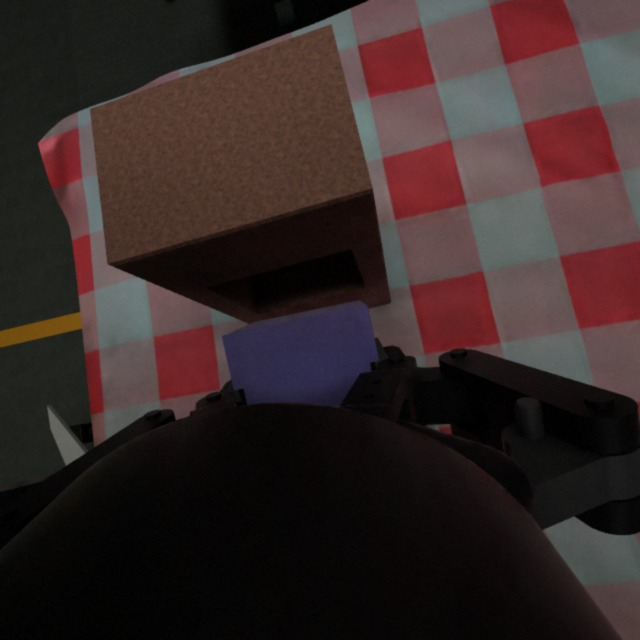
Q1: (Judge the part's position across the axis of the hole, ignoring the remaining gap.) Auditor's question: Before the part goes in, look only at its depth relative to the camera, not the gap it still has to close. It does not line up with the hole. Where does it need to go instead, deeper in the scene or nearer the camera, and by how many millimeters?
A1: Deeper in the scene, 4 mm
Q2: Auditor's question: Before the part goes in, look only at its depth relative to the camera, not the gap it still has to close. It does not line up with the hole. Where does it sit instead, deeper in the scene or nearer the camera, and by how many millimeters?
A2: Nearer the camera, 4 mm
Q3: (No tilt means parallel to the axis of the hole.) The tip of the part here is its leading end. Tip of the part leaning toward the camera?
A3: Yes
